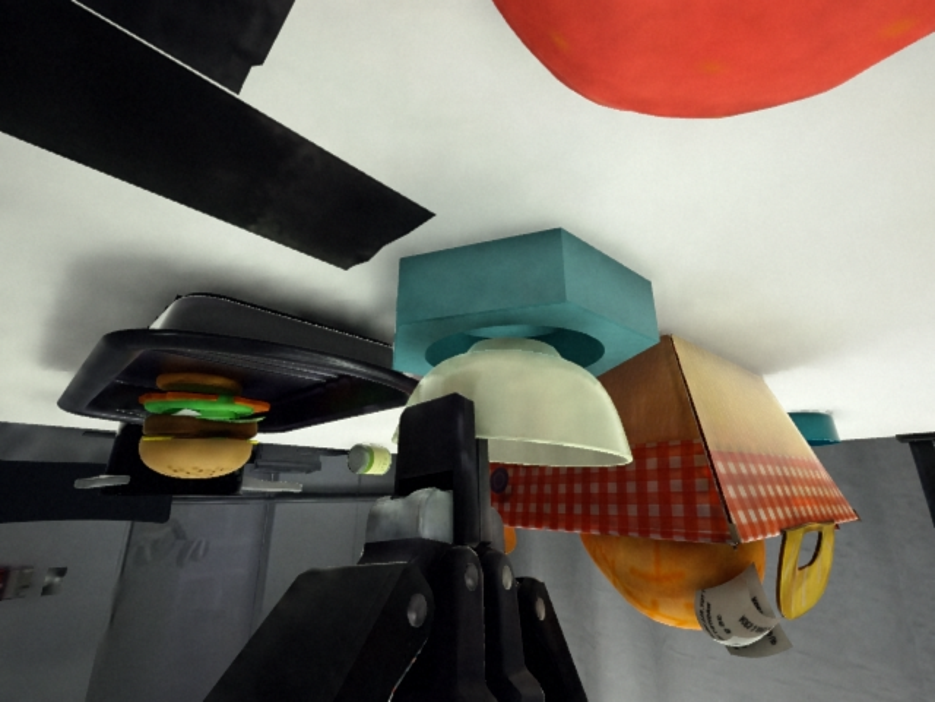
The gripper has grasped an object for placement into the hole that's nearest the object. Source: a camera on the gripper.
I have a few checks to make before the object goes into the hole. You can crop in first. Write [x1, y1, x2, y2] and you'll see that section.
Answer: [240, 160, 720, 640]
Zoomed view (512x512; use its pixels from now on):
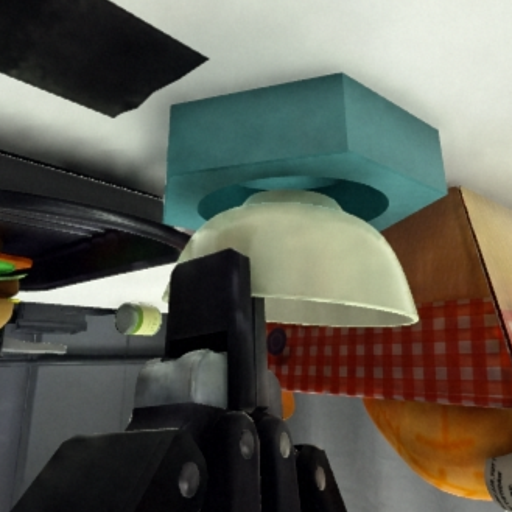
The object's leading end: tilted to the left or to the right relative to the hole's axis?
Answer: right
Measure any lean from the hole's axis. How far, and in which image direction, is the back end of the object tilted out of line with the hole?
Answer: 5° to the left
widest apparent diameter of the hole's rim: 192 px
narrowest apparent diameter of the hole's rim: 58 px
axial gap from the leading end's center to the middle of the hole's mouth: 4.4 mm
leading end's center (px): (292, 205)
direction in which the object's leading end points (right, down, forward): [0.09, -0.95, 0.31]
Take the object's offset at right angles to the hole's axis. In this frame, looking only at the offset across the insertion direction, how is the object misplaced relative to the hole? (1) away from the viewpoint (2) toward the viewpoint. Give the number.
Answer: 2
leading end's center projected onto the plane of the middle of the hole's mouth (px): (291, 193)
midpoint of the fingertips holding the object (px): (217, 264)
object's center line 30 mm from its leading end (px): (287, 290)
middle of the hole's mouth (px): (291, 211)
